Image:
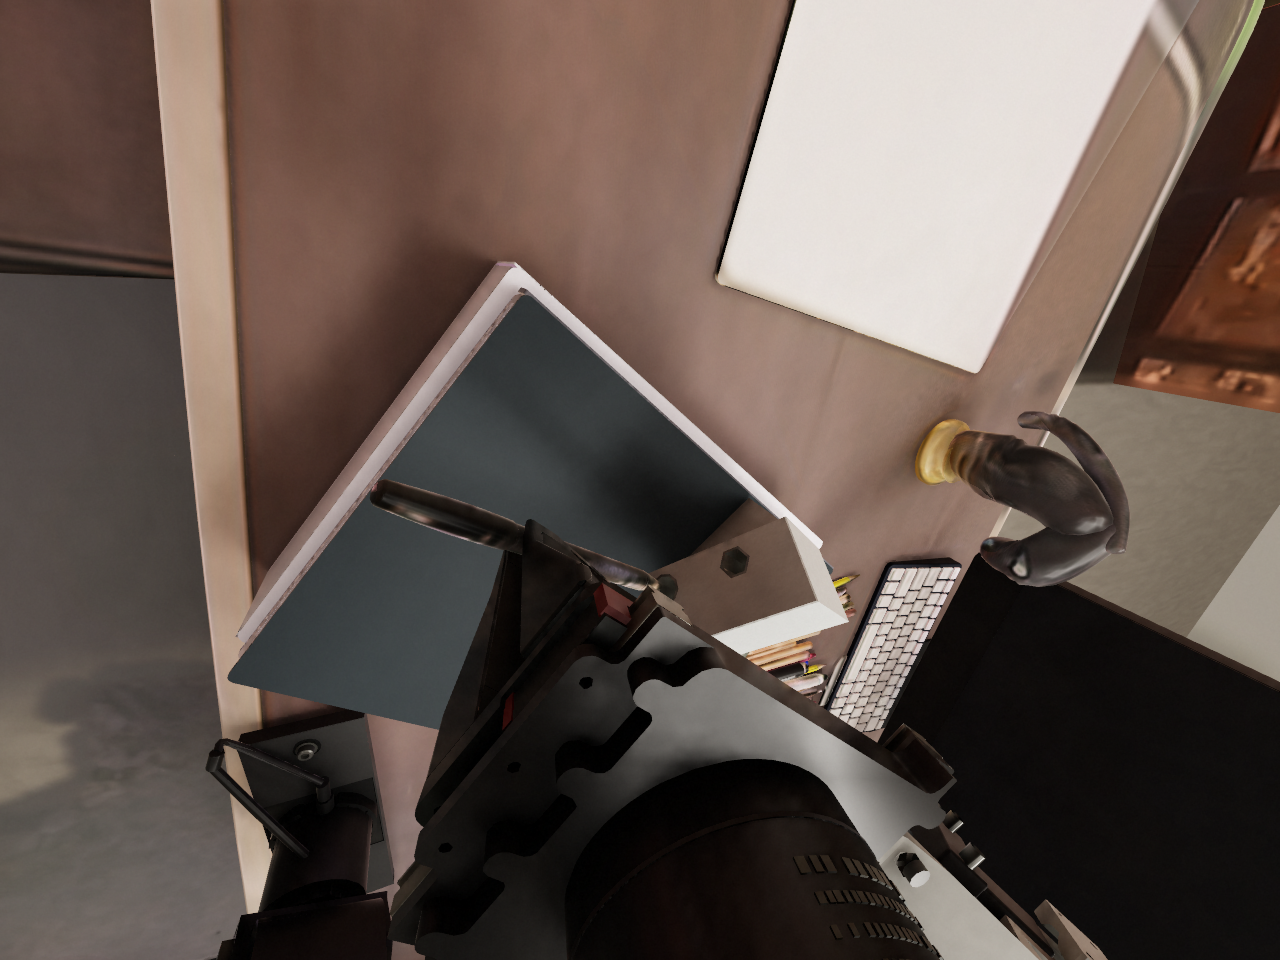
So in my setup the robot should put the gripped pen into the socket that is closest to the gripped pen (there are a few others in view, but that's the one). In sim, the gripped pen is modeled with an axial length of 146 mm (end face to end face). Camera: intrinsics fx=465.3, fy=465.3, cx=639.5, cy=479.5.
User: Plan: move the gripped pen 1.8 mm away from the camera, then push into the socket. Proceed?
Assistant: Not yet. That move goes the wrong way. Move the gripped pen 1.8 mm towards the camera. Then push it straight in.
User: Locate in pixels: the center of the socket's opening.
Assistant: (664, 589)
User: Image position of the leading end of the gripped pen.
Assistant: (658, 586)
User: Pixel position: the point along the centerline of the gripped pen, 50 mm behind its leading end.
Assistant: (597, 565)
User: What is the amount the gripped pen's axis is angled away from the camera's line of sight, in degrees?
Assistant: 33°
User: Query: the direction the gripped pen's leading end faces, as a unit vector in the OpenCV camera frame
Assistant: [0.55, 0.35, 0.76]
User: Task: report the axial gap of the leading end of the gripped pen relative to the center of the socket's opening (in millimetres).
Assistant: 2.8 mm
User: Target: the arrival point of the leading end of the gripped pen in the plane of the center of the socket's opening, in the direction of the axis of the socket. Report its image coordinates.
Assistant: (661, 587)
